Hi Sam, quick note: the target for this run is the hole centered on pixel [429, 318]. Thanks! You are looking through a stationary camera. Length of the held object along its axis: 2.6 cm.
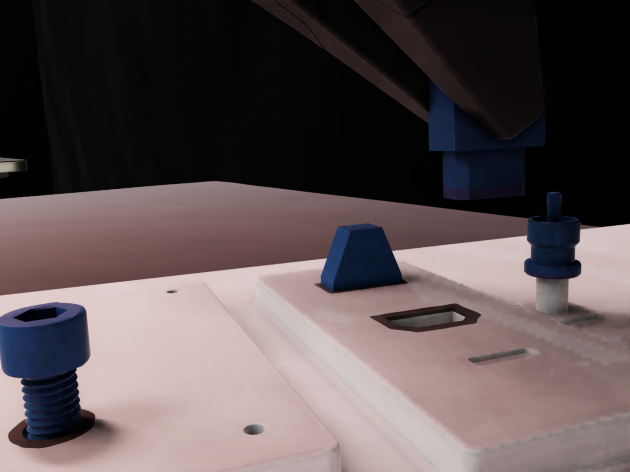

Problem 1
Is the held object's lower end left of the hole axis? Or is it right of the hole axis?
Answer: right

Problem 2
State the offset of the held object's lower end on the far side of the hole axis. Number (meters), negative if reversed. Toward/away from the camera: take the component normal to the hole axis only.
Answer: -0.0022

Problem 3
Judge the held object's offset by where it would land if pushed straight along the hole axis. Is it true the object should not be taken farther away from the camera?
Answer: No

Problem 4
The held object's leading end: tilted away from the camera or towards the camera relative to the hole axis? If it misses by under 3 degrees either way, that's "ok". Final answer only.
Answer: ok

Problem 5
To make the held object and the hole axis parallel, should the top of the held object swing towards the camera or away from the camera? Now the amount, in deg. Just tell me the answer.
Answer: 1 degree towards

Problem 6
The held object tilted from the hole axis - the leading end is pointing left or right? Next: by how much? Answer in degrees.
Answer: 1 degree right

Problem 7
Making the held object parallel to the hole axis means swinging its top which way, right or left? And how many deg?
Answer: 1 degree right
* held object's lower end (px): [486, 196]
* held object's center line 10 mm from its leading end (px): [485, 149]
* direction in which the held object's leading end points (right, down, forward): [0.05, 0.99, 0.15]
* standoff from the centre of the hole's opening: 0.0284 m
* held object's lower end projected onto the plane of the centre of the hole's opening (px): [485, 322]
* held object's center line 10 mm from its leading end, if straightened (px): [486, 149]
